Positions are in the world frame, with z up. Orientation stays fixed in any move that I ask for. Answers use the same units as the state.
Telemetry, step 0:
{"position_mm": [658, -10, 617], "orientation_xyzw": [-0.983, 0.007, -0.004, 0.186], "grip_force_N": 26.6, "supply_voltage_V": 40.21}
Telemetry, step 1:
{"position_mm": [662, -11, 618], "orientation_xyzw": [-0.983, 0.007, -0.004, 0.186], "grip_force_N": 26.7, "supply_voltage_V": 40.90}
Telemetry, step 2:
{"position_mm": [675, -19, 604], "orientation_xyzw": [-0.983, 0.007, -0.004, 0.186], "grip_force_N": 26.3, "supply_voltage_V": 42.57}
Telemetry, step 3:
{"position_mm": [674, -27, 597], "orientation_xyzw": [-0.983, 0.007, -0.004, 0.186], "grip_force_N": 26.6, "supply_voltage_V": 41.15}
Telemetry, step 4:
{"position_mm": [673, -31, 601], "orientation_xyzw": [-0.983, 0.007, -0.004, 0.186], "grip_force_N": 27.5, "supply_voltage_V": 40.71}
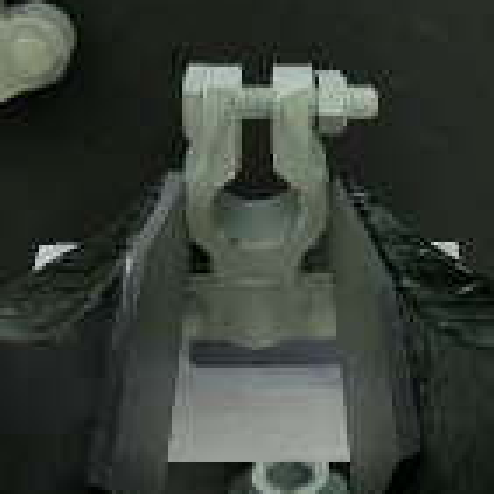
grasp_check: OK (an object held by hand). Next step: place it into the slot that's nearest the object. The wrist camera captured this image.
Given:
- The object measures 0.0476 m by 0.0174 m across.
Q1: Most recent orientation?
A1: [-0.983, 0.007, -0.004, 0.186]
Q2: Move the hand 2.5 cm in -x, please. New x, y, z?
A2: [648, -31, 601]
